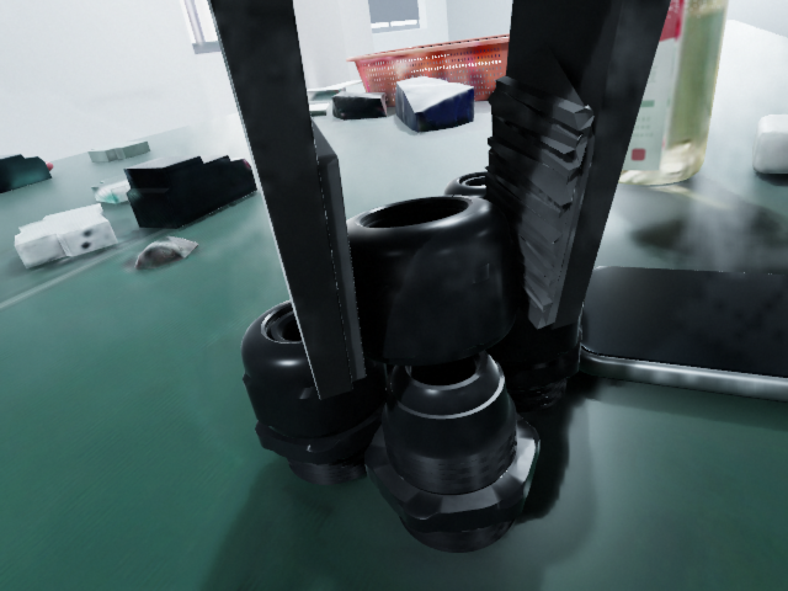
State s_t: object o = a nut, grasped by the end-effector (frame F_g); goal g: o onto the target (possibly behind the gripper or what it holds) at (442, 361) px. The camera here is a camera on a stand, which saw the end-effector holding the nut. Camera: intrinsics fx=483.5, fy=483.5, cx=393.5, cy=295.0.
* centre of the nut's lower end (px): (430, 323)
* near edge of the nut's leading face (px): (434, 366)
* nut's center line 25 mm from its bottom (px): (414, 217)
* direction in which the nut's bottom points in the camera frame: [0.17, 0.92, 0.37]
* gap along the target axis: 7.3 mm
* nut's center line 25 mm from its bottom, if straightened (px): (419, 220)
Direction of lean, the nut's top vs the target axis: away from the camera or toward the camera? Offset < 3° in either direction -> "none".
away
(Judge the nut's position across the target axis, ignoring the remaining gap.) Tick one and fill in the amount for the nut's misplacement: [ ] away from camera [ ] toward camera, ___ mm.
Away from camera, 5.1 mm
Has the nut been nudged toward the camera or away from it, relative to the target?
Away from it
